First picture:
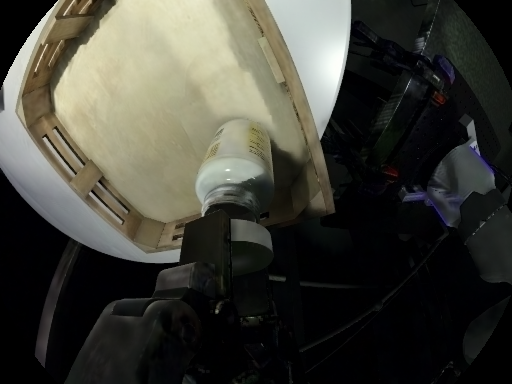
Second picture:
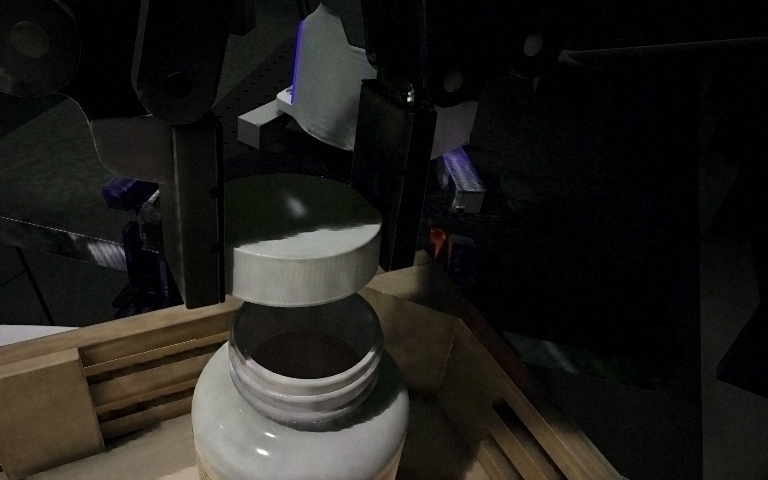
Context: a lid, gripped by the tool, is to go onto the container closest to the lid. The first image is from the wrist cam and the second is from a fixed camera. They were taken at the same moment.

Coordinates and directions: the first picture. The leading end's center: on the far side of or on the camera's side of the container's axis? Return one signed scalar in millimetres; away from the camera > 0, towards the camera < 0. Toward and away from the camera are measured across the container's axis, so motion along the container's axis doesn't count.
-5
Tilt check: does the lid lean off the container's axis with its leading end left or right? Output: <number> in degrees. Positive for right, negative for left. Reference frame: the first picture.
-7.3
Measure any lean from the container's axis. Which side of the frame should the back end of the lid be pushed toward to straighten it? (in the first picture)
Left
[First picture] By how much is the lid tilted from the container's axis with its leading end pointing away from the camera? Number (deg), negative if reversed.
1.3
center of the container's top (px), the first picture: (229, 221)
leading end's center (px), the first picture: (233, 242)
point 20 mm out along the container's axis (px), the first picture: (225, 250)
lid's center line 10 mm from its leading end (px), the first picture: (233, 259)
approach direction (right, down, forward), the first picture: [0.02, -0.69, 0.72]
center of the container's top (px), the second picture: (307, 325)
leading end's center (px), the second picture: (289, 254)
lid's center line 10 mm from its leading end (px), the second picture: (291, 214)
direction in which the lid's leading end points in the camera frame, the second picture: [-0.11, 0.87, 0.49]
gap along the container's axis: 18 mm
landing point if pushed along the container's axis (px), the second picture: (287, 311)
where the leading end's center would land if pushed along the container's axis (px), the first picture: (236, 216)
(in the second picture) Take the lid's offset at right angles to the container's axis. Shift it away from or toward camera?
Toward
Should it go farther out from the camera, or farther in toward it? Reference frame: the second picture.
Farther in toward the camera, 4 mm.
